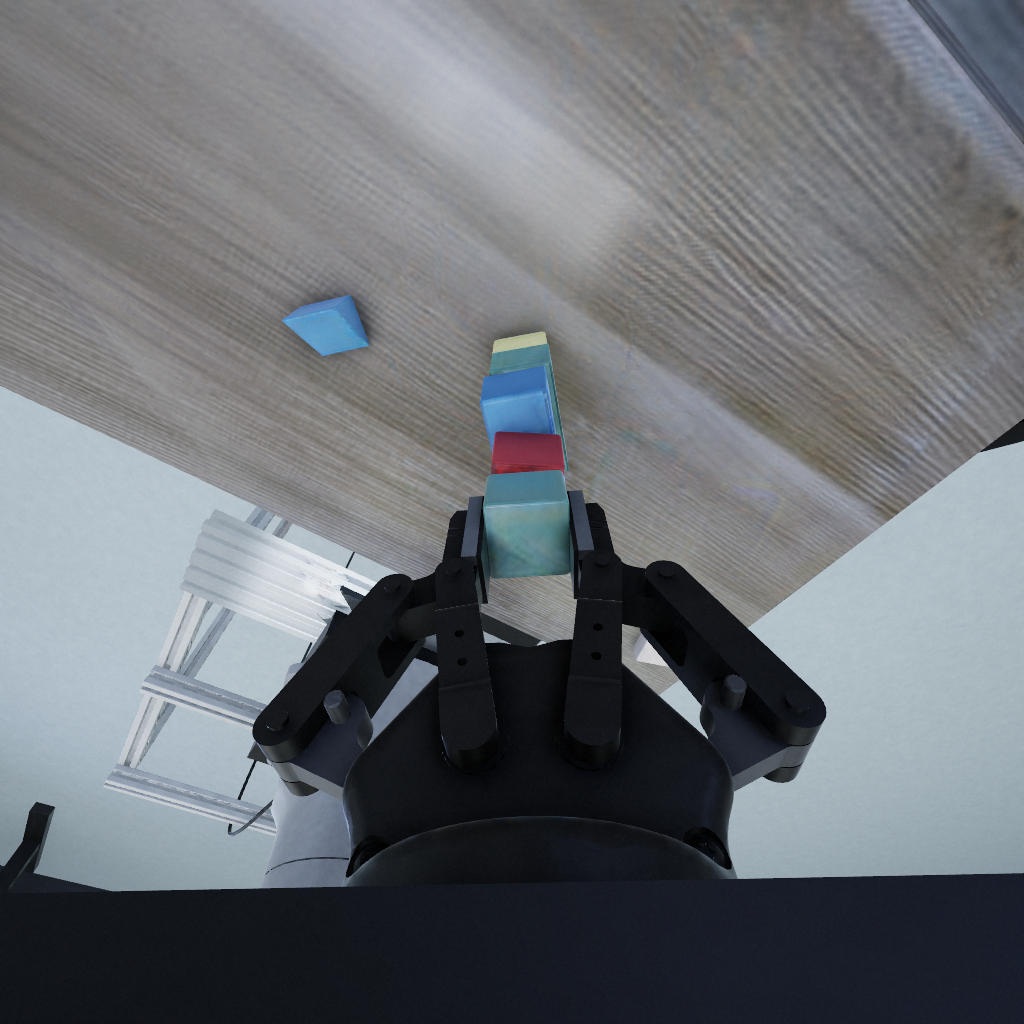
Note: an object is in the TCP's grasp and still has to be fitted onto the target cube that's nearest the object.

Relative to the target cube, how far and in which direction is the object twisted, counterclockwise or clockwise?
It's twisted 7° counterclockwise.
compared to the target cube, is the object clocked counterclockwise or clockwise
counterclockwise
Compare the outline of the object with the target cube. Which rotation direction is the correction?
Clockwise
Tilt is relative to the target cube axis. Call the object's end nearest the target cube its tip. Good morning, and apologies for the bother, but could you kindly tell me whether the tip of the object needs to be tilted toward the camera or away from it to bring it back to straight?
Toward
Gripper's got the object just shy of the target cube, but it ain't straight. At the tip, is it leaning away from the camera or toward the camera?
Away
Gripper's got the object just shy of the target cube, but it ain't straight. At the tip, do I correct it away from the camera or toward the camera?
Toward
